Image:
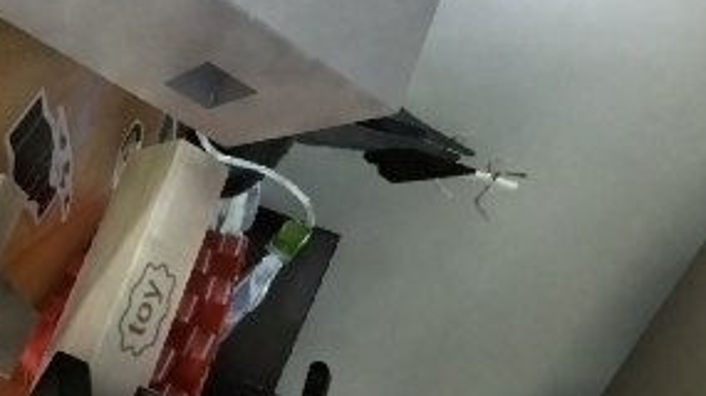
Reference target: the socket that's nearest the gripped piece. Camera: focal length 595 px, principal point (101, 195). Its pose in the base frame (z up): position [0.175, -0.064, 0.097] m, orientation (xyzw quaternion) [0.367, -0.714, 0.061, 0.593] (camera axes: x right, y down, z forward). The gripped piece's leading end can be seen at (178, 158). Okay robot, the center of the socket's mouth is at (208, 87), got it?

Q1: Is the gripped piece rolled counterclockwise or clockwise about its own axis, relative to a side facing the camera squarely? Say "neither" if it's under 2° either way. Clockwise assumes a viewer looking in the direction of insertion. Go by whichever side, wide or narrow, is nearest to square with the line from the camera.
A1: Clockwise
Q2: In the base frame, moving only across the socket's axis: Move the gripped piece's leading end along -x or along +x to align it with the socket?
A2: -x
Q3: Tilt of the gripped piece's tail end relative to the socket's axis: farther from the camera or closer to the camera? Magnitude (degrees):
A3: 4° closer
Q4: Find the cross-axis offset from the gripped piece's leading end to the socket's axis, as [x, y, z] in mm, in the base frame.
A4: [-5.8, -2.5, -1.5]
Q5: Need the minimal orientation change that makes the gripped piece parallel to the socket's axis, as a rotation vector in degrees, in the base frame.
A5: [-2, -1, 3]
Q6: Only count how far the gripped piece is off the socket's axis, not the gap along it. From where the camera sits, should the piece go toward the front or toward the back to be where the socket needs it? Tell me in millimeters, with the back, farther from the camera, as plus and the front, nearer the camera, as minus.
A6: +7 mm
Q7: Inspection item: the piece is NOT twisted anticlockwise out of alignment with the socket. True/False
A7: True
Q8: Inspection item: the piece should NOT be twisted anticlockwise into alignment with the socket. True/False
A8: False
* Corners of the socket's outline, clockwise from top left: (163, 83), (208, 61), (258, 92), (207, 109)
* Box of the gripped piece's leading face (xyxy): [130, 136, 232, 175]
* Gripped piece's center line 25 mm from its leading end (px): (140, 252)
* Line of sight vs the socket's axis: 67°
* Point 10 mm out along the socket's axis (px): (193, 121)
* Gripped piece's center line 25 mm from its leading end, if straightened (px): (137, 252)
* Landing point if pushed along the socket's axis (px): (212, 78)
